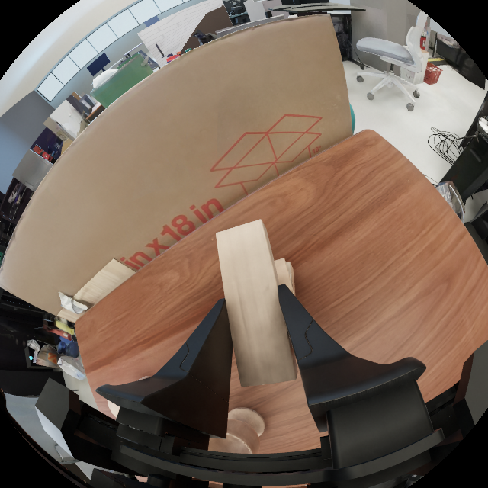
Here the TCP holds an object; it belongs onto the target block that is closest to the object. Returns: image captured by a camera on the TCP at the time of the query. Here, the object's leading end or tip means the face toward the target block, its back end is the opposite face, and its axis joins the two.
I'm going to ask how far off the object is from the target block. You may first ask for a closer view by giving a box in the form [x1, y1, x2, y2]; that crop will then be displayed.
[140, 200, 370, 430]
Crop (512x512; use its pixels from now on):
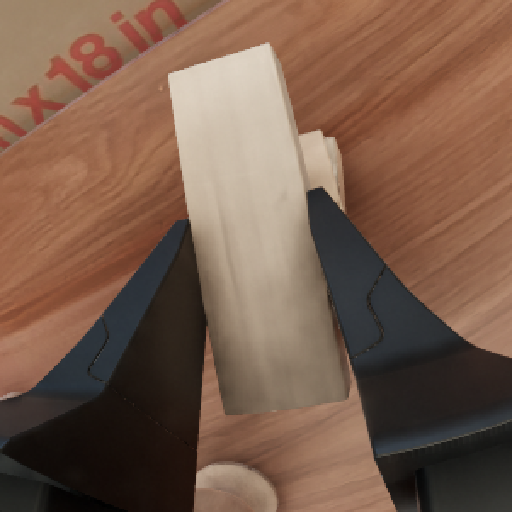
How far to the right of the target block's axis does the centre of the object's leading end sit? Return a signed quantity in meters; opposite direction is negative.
-0.0022
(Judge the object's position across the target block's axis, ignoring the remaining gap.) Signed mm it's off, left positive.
2.2 mm
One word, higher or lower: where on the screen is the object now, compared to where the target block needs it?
lower
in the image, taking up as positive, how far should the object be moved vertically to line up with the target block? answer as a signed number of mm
+18.2 mm
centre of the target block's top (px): x=289, y=179
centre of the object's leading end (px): x=263, y=229
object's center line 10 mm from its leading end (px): x=254, y=227
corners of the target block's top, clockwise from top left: x=239, y=149, x=322, y=127, x=343, y=210, x=255, y=231
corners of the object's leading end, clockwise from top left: x=187, y=91, x=281, y=63, x=352, y=383, x=241, y=399
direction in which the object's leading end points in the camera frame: [0.29, 0.33, 0.90]
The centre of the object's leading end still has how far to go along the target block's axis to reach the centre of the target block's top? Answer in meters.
Can't tell exactly when looking along the axis: about 0.0200 to 0.0360 m. A side view would settle it.
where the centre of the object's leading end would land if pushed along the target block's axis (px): x=284, y=234
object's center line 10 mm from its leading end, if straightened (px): x=254, y=228
